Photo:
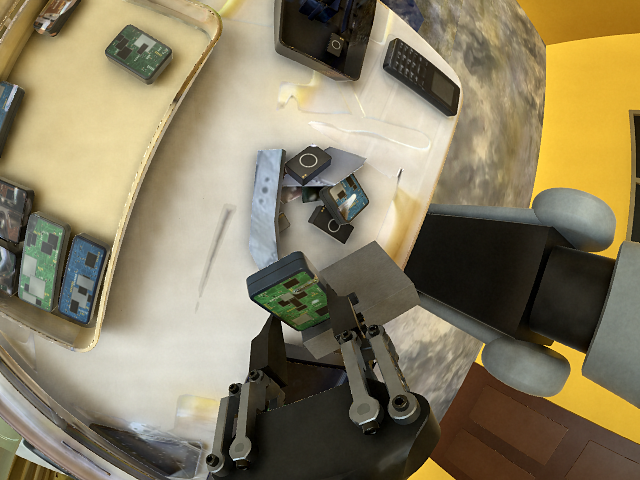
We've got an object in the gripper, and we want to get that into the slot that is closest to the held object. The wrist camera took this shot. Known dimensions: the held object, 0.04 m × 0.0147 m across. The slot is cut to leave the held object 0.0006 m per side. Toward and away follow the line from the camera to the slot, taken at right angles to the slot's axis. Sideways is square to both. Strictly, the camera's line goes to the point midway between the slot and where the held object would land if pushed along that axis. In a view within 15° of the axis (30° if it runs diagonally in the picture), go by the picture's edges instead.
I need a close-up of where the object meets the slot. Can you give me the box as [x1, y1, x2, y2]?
[250, 180, 410, 340]
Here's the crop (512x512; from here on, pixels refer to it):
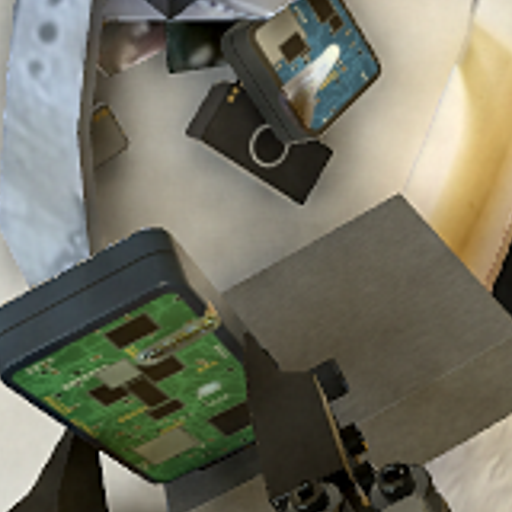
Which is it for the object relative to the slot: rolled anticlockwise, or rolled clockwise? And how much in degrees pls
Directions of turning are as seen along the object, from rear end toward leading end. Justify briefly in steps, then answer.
Across its leading end, its midline runs from x=154, y=462 to x=288, y=396
Matched to the slot, that would run from x=156, y=465 to x=286, y=394
So it's rolled about 3° clockwise
=> Clockwise, 3 degrees
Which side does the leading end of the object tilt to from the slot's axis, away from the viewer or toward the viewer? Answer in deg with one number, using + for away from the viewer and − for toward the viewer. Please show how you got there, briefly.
If it were straight, the object would be seen about 55° from end-on
It's seen about 30° from end-on
Its rear end leans 55 - 30 = 25° toward the viewer, so its leading end points away from the viewer
=> 25
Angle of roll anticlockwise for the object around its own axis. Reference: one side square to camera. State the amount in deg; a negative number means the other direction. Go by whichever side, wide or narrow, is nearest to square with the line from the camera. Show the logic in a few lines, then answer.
Across its leading end, its midline runs from x=154, y=462 to x=288, y=396
Square to the camera, that would run from x=169, y=486 to x=271, y=374
So it's rolled about 25° clockwise
=> -25
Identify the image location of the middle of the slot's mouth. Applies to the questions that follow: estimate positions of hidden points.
x=267, y=413
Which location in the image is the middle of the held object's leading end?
x=220, y=430
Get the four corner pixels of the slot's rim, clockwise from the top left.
x=190, y=434, x=333, y=356, x=351, y=391, x=198, y=472
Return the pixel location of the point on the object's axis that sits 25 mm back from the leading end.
x=178, y=393
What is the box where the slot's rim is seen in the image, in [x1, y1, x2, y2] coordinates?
[190, 356, 351, 472]
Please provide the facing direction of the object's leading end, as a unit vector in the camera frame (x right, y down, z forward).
[0.37, 0.54, 0.76]
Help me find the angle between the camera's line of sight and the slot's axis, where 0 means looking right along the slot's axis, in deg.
54 degrees
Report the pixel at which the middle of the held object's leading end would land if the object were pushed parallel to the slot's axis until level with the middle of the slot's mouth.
x=228, y=441
